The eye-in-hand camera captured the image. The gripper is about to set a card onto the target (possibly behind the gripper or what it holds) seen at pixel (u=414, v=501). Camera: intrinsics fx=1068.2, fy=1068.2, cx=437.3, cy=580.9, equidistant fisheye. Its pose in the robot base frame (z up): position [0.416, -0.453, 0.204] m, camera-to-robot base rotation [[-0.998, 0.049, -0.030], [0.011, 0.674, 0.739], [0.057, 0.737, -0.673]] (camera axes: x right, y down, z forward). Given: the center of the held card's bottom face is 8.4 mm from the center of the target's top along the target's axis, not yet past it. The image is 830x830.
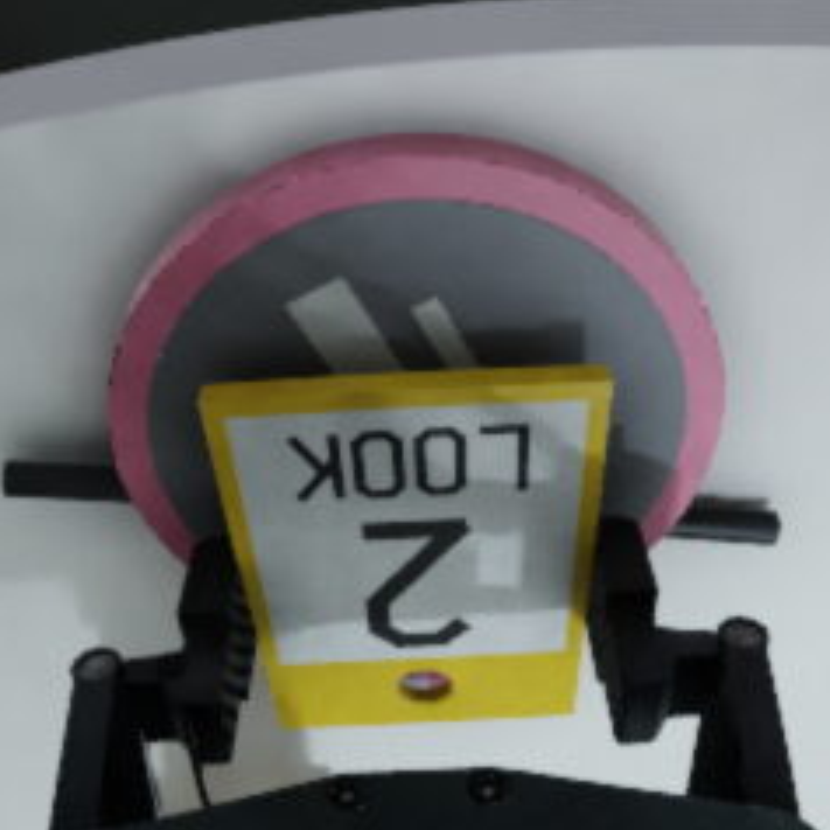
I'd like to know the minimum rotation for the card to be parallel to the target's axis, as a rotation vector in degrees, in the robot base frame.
[1, -1, 0]
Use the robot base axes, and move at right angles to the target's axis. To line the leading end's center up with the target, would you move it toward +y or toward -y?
-y
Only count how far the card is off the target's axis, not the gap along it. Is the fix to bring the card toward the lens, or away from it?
Toward the lens, 6.1 mm.
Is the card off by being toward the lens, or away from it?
Away from the lens, 6.1 mm.
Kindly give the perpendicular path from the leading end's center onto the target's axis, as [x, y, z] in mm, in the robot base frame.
[-0.2, -6.1, 0.0]
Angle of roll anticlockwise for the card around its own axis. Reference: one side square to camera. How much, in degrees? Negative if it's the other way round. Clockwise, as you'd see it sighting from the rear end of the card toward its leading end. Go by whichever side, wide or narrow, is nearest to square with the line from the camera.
+1
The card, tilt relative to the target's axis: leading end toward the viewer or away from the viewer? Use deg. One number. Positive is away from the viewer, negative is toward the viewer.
-1
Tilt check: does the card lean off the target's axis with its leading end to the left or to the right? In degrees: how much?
Right, 1 deg
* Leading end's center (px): x=416, y=566
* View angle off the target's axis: 43 deg
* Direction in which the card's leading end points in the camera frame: [-0.04, -0.75, 0.66]
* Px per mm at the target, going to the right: 6.3
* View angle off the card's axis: 48 deg
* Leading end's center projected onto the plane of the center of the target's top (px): x=414, y=528
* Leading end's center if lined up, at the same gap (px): x=417, y=539
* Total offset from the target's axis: 0.0061 m
